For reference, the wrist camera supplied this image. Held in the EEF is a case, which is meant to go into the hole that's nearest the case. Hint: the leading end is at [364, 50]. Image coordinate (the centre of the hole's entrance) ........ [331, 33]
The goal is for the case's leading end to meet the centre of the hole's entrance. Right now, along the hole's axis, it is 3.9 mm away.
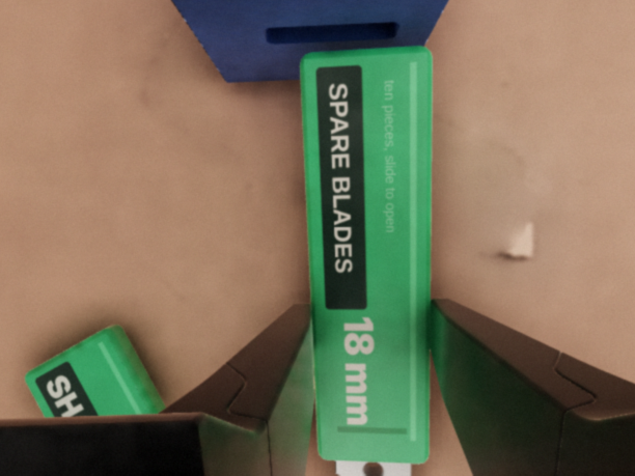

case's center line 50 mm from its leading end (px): [369, 287]
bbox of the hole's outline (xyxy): [262, 21, 401, 44]
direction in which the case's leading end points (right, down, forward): [-0.04, -0.97, -0.22]
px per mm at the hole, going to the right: 5.0
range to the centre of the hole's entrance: 10.9 cm
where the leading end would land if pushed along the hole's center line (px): [364, 30]
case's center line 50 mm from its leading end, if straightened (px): [373, 300]
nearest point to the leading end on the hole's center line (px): [331, 52]
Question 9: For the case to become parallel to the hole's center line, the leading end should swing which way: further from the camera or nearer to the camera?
further
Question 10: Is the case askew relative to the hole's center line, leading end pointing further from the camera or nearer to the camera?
nearer
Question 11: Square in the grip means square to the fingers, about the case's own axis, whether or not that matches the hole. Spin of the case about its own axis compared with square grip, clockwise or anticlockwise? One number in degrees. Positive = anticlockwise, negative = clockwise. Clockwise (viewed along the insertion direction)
6
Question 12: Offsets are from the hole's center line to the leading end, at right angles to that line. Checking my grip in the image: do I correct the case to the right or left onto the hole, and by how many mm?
Left, 6.6 mm
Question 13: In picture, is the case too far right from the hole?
Yes
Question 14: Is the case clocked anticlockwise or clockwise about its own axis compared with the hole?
anticlockwise
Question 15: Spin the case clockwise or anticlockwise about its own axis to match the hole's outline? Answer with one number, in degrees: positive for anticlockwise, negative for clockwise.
-6
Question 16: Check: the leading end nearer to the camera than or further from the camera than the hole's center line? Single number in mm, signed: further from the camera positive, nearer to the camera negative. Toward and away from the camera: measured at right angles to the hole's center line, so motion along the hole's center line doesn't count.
-0.3
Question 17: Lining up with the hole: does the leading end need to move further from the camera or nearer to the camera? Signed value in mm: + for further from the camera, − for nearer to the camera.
0.3
